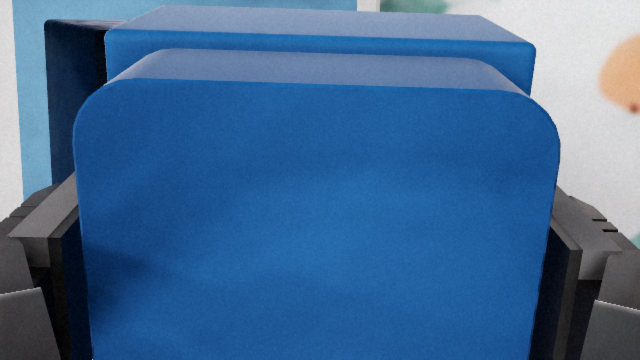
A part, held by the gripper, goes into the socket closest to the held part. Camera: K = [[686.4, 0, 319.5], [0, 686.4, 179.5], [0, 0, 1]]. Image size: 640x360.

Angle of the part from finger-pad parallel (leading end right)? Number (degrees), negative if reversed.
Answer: 0.8
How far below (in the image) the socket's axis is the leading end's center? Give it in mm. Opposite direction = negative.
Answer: -1.6
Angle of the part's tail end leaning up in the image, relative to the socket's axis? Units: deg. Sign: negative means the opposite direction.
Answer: -11.3
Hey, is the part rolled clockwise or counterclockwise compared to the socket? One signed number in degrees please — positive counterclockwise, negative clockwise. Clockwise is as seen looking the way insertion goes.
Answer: -1.4
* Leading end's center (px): [317, 162]
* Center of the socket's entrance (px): [187, 160]
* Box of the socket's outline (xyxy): [43, 19, 326, 294]
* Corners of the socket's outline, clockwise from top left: [43, 19], [326, 21], [323, 294], [57, 291]
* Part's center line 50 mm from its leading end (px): [313, 274]
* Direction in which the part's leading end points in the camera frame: [0.01, -0.34, 0.94]
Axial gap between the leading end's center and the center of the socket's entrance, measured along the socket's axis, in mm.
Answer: Can't tell exactly when looking along the axis: about 11 to 28 mm. A look from the side would settle it.
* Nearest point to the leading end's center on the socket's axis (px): [172, 170]
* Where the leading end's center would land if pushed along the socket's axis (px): [317, 154]
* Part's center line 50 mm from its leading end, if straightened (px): [314, 208]
